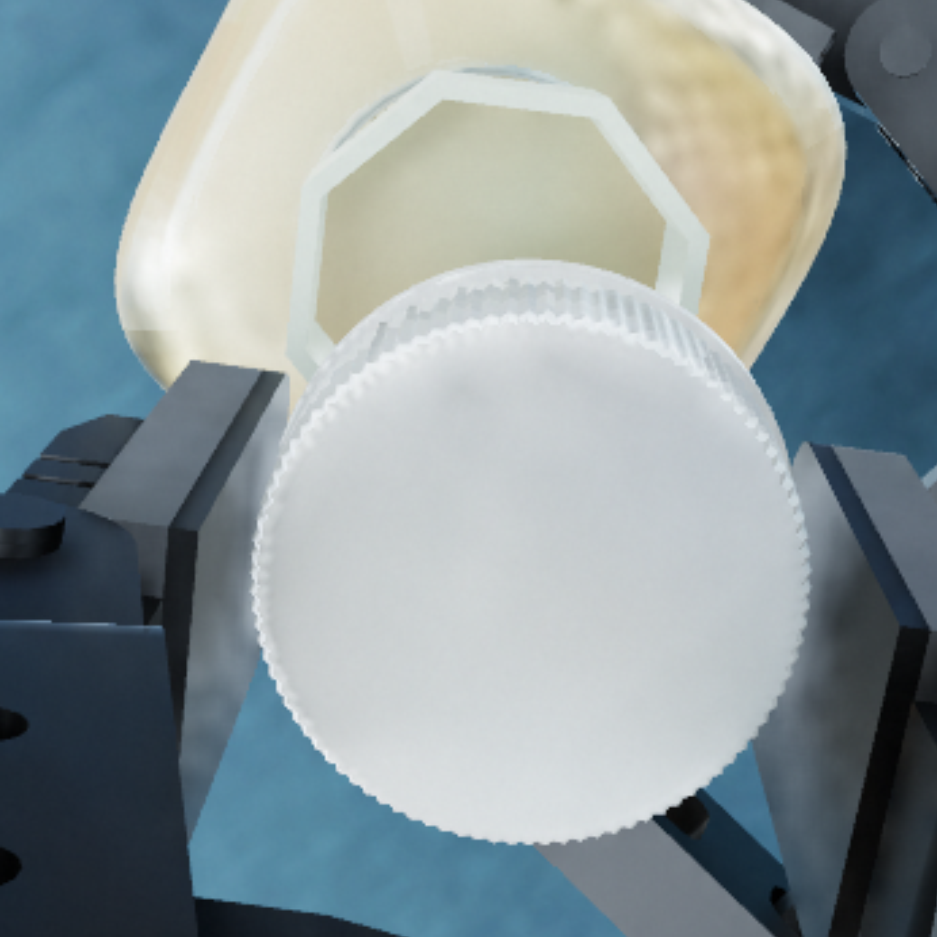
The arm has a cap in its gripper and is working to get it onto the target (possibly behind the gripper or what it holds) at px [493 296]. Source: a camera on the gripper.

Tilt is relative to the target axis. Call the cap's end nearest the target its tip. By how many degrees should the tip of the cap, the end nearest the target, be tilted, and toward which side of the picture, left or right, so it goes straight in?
3° to the left

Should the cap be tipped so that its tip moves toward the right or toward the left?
Its tip should move toward the left.

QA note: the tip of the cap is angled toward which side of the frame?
Right

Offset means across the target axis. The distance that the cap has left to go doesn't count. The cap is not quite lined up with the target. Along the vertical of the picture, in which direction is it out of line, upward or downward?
Downward

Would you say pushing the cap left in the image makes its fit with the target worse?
No

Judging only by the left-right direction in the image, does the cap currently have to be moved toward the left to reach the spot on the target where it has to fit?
Yes
